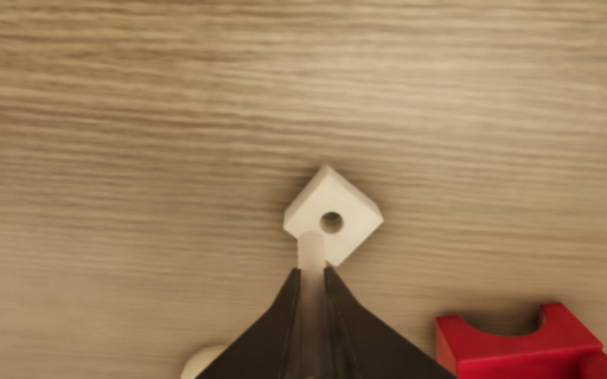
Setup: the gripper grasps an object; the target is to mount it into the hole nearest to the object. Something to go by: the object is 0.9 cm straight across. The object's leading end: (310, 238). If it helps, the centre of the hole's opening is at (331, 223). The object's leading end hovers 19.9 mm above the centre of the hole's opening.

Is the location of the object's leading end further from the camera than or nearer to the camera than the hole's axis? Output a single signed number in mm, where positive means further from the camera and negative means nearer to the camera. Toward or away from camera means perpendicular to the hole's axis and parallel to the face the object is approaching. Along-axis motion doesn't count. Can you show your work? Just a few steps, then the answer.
Leading end at (310, 238), hole at (331, 223)
Gap along the axis ≈ 19.9 mm
Pushed straight in, it lands at (309, 216)
Its miss has a component of 9.5 px nearer to the camera
Scale that way ≈ 2.29 px/mm
Offset = 9.5 / 2.29 = 4.1 mm
Answer: -4.1
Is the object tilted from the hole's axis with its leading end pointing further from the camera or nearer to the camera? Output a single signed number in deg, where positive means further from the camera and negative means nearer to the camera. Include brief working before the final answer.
If it were straight, the object would be seen about 27° from end-on
It's seen about 50° from end-on
Its rear end leans 50 - 27 = 23° further from the camera, so its leading end points nearer to the camera
Answer: -23
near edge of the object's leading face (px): (309, 230)
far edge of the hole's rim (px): (332, 234)
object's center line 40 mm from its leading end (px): (316, 350)
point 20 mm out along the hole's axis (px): (335, 247)
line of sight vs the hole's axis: 25°
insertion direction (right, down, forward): [0.00, -0.34, 0.94]
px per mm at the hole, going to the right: 2.5
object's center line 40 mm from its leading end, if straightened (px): (313, 310)
